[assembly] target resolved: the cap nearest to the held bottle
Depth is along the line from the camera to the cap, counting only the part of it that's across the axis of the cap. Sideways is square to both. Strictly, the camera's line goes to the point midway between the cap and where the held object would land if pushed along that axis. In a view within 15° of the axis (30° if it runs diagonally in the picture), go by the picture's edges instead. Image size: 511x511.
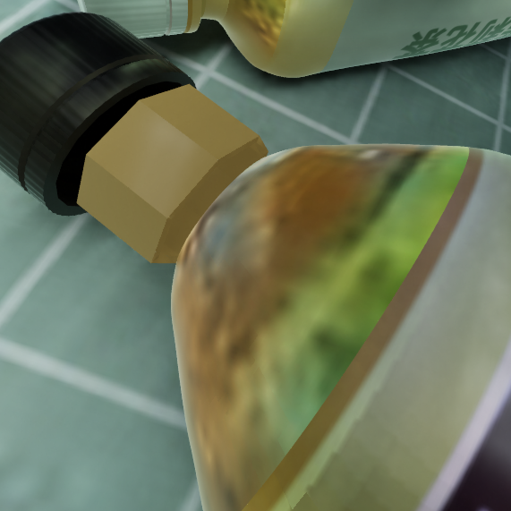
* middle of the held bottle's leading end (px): [148, 148]
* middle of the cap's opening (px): [131, 144]
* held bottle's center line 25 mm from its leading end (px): [268, 241]
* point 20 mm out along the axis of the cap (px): [220, 214]
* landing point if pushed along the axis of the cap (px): [126, 131]
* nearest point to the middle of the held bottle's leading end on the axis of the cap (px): [152, 160]

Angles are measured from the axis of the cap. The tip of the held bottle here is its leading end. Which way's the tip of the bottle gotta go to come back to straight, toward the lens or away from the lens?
Toward

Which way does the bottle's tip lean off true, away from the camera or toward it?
Away

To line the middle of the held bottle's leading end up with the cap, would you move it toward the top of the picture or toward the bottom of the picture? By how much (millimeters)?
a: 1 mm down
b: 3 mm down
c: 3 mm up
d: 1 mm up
a

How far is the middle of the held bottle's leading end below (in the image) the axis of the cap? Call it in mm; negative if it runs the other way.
-1

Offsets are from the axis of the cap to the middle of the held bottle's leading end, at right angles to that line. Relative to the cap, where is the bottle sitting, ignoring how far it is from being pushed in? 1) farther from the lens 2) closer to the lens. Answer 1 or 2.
2

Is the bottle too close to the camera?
Yes.

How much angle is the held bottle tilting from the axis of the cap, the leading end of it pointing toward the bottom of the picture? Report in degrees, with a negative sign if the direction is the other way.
0
